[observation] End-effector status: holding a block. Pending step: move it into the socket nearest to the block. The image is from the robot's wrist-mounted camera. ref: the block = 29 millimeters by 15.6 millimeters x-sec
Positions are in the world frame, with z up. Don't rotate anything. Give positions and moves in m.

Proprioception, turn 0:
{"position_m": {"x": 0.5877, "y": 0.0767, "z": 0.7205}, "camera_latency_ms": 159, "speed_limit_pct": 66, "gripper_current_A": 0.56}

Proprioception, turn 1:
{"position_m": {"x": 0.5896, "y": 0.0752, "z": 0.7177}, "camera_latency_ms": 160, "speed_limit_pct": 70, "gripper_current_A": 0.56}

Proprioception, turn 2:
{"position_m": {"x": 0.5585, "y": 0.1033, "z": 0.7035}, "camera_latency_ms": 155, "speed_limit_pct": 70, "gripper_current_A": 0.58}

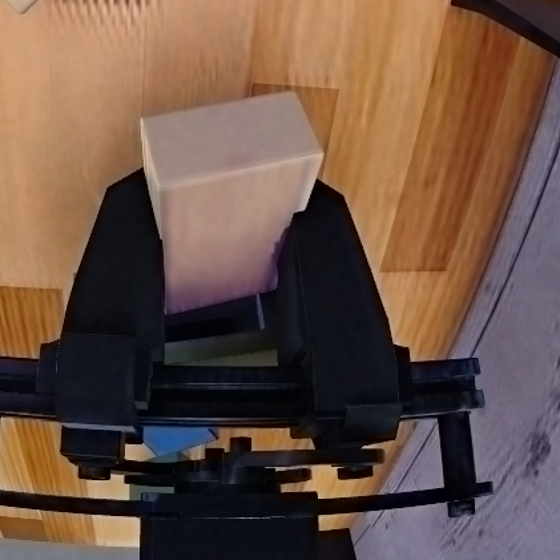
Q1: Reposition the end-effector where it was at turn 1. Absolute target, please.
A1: {"x": 0.5896, "y": 0.0752, "z": 0.7177}
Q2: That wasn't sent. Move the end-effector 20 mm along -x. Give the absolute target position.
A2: {"x": 0.5385, "y": 0.1033, "z": 0.7035}
